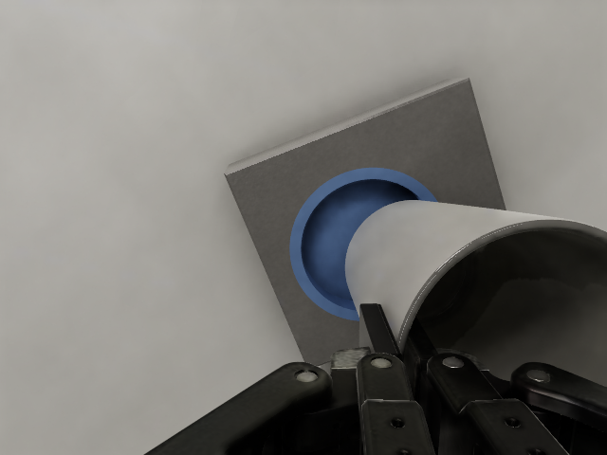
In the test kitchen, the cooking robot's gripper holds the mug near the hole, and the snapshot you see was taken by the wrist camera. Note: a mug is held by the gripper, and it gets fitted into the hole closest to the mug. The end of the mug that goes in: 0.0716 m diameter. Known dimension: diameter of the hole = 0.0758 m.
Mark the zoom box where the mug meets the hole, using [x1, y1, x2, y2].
[247, 95, 607, 455]
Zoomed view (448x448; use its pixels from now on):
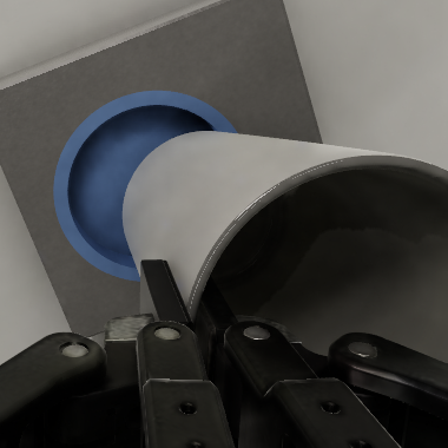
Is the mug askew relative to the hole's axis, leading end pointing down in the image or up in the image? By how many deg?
6° down
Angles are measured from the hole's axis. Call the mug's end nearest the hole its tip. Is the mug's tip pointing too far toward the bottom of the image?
Yes
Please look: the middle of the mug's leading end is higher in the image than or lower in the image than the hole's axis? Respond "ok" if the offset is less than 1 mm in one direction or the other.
Lower
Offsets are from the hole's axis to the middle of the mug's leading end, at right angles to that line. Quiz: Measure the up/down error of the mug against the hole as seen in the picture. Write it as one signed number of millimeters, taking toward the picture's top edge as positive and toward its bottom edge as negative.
-6 mm
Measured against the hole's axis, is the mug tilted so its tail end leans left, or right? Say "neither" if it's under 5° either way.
neither
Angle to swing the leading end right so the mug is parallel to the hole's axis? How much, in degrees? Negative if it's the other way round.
+1
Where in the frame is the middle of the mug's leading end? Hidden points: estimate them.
[203, 212]
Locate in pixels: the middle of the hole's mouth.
[153, 189]
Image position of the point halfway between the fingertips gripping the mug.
[170, 295]
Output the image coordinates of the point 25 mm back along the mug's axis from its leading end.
[221, 226]
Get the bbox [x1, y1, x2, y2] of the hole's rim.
[68, 105, 237, 268]
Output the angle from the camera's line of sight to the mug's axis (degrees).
21
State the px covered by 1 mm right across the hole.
2.2
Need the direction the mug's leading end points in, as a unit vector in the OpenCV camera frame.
[-0.08, -0.15, 0.98]
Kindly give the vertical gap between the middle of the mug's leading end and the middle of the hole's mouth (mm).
13
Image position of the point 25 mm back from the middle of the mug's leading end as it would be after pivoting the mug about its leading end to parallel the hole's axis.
[219, 233]
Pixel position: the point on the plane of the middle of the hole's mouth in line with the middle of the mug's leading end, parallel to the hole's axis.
[195, 202]
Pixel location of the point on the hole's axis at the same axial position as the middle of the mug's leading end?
[159, 198]
